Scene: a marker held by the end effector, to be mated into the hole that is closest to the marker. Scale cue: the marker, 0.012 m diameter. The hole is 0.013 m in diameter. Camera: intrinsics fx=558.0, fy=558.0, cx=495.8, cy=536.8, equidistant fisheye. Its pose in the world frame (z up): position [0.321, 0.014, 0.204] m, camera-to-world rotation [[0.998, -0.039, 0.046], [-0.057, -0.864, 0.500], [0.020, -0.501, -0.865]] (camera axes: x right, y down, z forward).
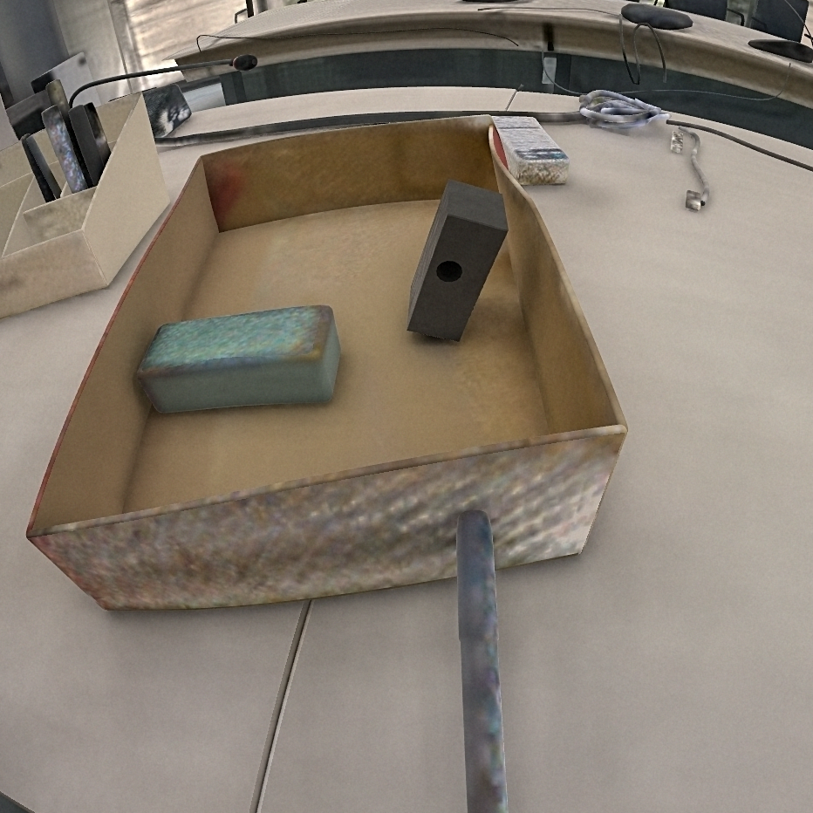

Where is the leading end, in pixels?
[473, 516]
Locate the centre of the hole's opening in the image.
[449, 271]
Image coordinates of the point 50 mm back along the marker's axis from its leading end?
[479, 660]
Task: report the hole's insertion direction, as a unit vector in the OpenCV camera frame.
[-0.06, -0.86, 0.50]
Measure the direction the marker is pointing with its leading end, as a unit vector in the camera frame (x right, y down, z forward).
[-0.06, -0.86, 0.51]
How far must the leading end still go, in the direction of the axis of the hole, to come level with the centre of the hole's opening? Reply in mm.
140 mm
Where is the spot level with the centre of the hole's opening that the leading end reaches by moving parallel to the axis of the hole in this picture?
[464, 278]
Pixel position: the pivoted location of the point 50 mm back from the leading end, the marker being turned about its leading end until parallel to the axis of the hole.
[480, 660]
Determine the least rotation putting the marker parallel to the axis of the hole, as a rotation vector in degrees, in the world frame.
[0, 0, 0]
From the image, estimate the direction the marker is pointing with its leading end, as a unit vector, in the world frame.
[0.00, 1.00, -0.01]
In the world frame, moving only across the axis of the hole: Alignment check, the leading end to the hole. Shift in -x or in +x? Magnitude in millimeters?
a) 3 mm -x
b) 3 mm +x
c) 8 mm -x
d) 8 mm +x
c
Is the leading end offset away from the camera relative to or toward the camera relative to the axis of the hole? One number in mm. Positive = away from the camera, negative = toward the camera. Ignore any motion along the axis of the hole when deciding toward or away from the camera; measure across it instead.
4
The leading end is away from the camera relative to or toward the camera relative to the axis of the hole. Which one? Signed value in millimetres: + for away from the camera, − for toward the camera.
4
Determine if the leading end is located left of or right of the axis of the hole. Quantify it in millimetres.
Right, 8 mm
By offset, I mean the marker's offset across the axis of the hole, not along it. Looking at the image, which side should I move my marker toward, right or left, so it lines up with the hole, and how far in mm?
Left, 8 mm
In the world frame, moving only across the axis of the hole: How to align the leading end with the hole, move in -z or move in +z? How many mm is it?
+z, 4 mm
